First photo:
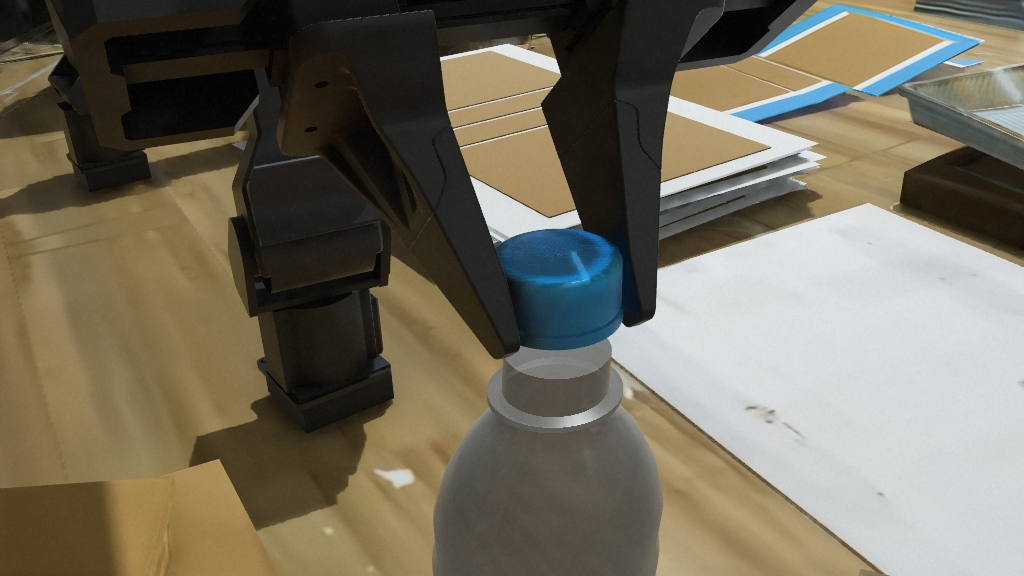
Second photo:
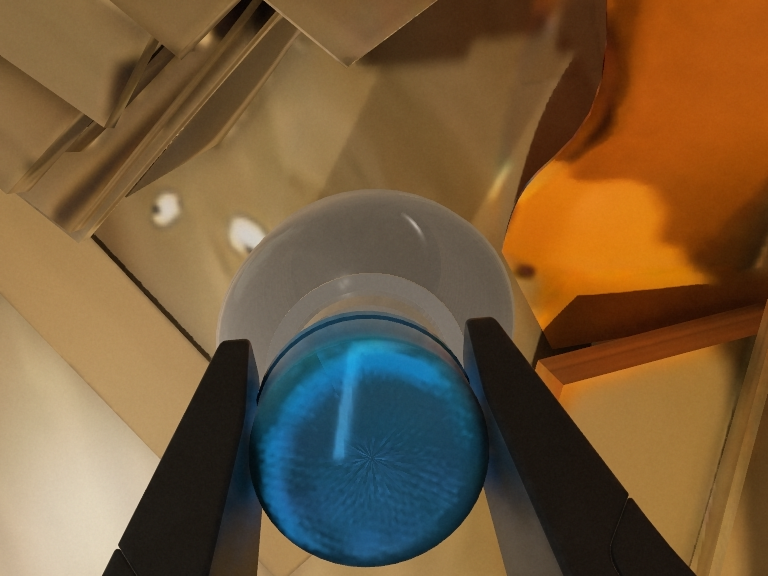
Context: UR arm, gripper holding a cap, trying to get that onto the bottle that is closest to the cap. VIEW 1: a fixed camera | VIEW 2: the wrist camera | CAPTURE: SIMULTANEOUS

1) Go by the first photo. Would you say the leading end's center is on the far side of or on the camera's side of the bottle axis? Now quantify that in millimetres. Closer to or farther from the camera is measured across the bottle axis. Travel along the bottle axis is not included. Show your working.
The first photo: leading end at (555, 314), bottle at (557, 348)
The second photo: leading end at (365, 419), bottle at (366, 388)
Let g be the gap along the axis, d the offset away from the first photo's camera, and s the offset to the right in the first photo
s ≈ -0.4 mm
In the first photo it looks 8.1 mm out along the axis: 0.85 g + 0.53 d = 8.1
In the second photo it looks 4.4 mm out along the axis: 0.27 g + 0.84 d - 0.47 s = 4.4
Solving: g = 8.0 mm, d = 2.4 mm
Final answer: 2.4 mm to the far side
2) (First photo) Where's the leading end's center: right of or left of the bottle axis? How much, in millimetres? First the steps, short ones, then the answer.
Leading end at (555, 314), bottle at (557, 348)
Gap along the axis ≈ 8.0 mm
Pushed straight on, it lands at (555, 343)
Its miss has a component of 1.5 px left
Scale that way ≈ 4.14 px/mm
Offset = 1.5 / 4.14 = 0.4 mm
Final answer: 0.4 mm left
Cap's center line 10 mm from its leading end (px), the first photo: (554, 277)
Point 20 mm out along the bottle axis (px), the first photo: (556, 275)
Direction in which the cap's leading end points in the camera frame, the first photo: [0.04, 0.88, 0.47]
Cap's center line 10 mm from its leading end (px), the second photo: (369, 442)
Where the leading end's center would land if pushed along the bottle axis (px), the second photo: (363, 403)
